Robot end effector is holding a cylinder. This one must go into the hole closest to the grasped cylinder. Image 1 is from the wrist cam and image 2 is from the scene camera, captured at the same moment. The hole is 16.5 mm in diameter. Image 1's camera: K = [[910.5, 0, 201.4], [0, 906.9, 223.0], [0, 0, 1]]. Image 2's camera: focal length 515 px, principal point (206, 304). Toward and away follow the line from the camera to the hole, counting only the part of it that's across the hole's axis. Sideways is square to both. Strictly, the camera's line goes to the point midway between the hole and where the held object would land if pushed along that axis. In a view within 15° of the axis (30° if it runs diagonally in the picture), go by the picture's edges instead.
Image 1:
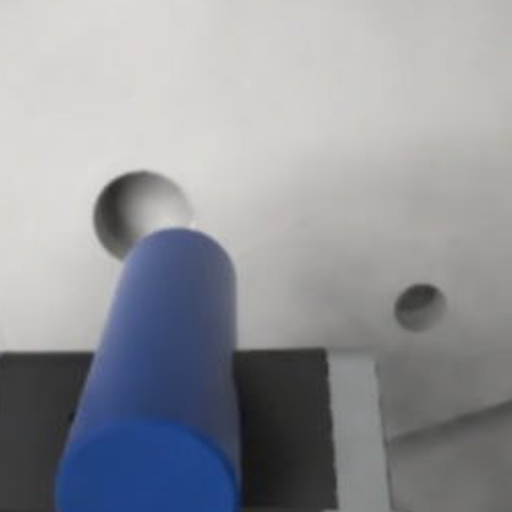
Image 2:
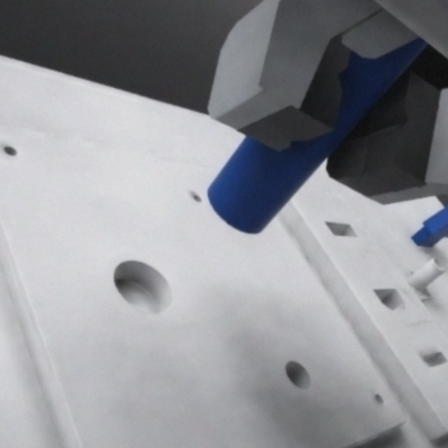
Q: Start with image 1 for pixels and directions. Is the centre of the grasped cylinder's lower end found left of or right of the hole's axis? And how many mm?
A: right, 7.0 mm

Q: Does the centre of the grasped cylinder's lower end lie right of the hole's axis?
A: yes

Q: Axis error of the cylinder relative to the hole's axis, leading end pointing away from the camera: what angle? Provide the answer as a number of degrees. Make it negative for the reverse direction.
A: 0

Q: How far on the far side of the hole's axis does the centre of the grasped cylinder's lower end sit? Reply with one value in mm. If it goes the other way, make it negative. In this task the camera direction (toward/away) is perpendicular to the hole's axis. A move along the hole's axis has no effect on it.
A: -2.7

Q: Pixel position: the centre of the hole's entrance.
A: (143, 220)

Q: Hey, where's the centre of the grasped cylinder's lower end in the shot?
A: (178, 281)

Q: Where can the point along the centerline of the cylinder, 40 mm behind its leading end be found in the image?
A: (155, 442)

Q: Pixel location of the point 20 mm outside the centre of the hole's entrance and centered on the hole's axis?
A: (131, 262)

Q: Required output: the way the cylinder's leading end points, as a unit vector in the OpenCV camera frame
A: [0.03, -0.31, 0.95]

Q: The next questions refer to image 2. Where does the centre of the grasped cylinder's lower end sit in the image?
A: (235, 209)

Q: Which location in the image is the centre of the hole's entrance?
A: (144, 286)

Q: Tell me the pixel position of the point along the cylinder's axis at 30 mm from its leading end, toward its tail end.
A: (324, 99)

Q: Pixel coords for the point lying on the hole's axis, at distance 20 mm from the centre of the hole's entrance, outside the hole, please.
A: (184, 232)

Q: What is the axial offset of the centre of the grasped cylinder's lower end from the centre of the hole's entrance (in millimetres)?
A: 30.2 mm

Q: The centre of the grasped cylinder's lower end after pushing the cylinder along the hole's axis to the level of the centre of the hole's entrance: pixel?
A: (169, 290)

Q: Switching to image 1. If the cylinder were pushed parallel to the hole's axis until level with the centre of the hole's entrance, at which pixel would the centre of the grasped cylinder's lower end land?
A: (188, 213)

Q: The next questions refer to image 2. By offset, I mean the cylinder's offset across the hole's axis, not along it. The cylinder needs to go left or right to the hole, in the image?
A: Left
